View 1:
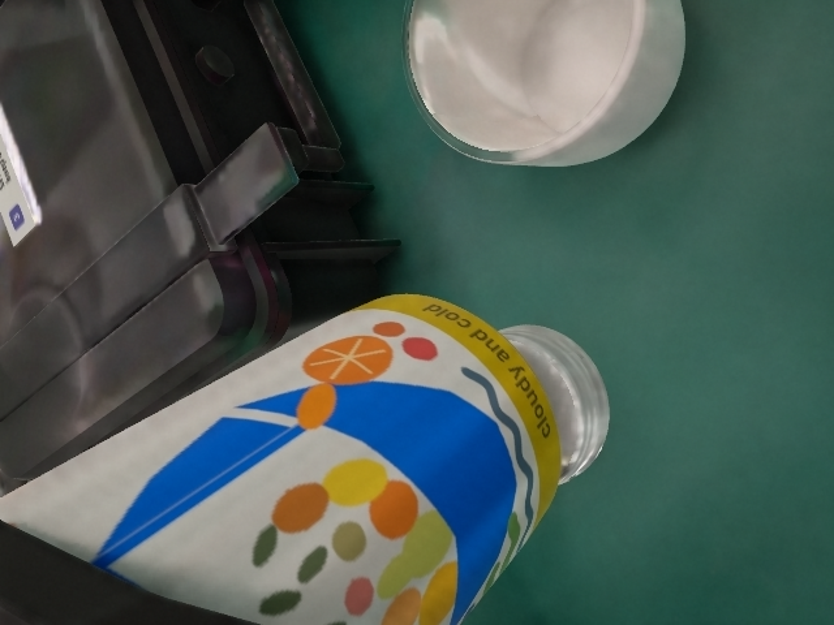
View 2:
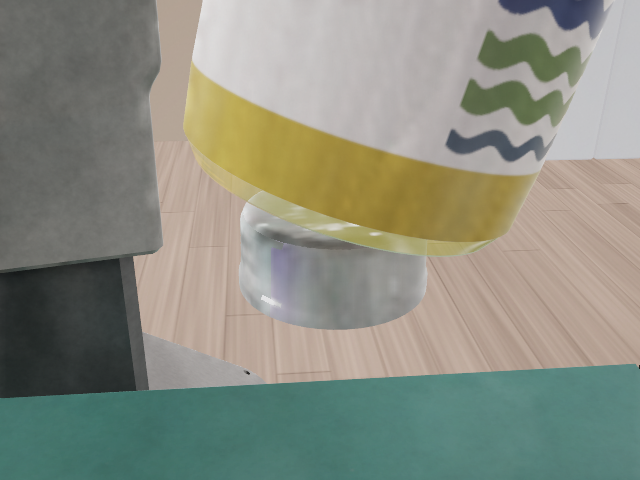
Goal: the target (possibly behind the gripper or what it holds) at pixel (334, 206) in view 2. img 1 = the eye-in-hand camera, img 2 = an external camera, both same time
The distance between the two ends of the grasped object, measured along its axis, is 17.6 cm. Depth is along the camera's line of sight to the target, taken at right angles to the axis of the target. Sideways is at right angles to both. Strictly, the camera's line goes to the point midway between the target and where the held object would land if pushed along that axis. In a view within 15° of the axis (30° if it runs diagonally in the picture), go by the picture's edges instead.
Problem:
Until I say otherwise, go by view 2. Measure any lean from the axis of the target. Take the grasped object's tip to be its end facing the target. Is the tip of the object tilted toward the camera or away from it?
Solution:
toward

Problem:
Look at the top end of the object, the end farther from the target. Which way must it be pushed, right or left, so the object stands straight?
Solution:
Left

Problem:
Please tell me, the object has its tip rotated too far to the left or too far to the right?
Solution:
Too far to the left.

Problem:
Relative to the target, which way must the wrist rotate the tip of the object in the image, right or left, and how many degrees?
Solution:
Right, 15.3 degrees

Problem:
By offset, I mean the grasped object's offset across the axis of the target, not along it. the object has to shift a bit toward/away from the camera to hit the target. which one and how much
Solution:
away, 10 mm

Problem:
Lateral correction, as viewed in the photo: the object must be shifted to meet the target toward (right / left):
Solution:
Left
